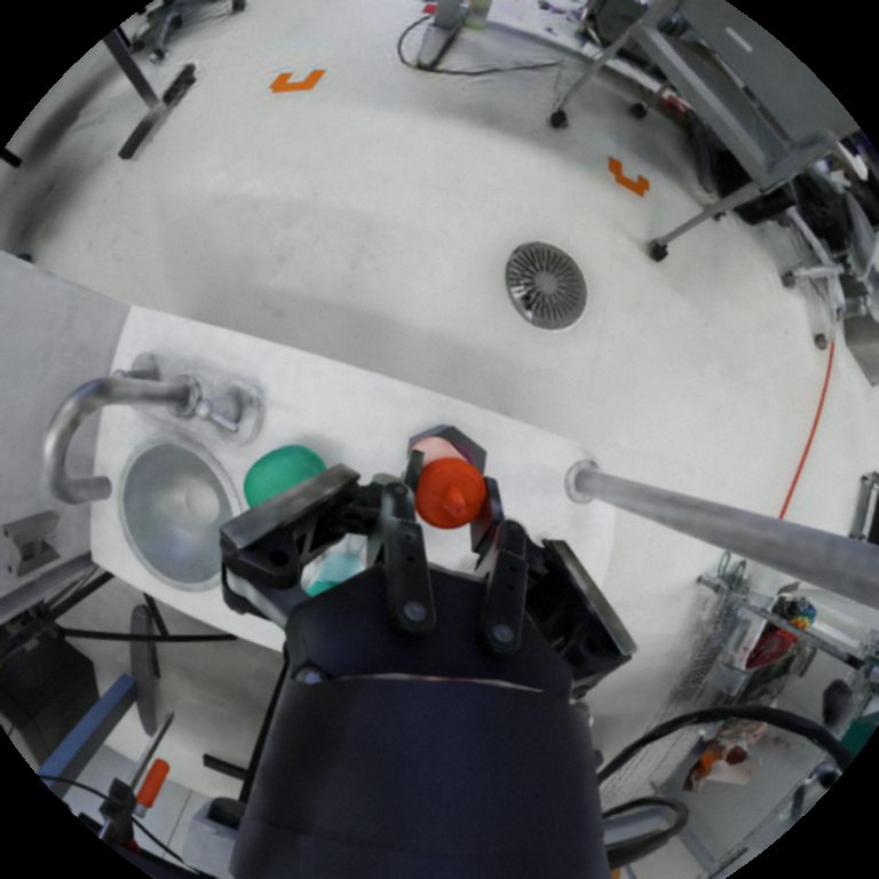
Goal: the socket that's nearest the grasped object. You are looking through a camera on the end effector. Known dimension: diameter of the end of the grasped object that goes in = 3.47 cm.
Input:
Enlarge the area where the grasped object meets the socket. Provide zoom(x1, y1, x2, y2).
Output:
zoom(370, 400, 510, 540)
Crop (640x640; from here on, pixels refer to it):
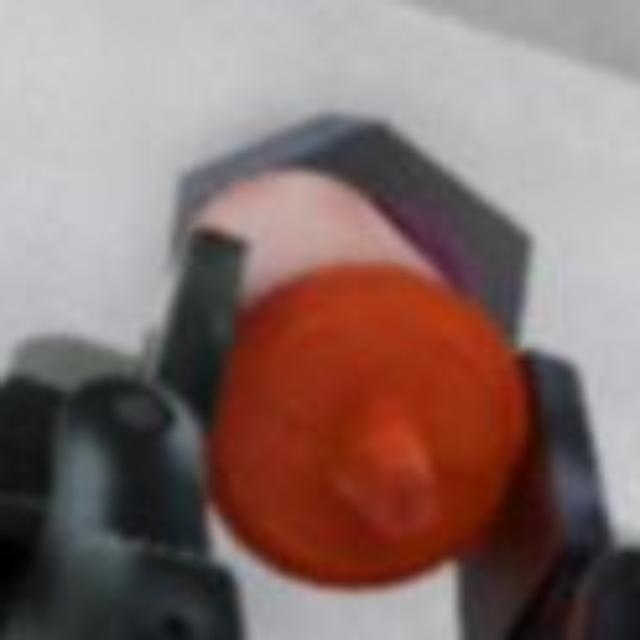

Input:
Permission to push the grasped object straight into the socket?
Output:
No. Swing the grasped object's back end 3.5° up in the image, pivoting on its leading end. Move the grasped object 12 mm right and 6 mm down in the image. Then guide it straight in.
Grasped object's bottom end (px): (287, 282)
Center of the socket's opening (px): (357, 316)
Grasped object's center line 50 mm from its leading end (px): (324, 356)
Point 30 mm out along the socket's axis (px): (390, 347)
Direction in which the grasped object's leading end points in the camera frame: [-0.11, -0.12, 0.99]

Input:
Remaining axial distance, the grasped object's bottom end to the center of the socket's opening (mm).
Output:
Can't tell exactly when looking along the axis: probably 0 to 15 mm. A side view would settle it.
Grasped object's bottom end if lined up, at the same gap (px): (361, 320)
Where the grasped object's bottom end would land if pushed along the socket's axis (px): (283, 278)
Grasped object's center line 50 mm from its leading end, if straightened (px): (333, 331)
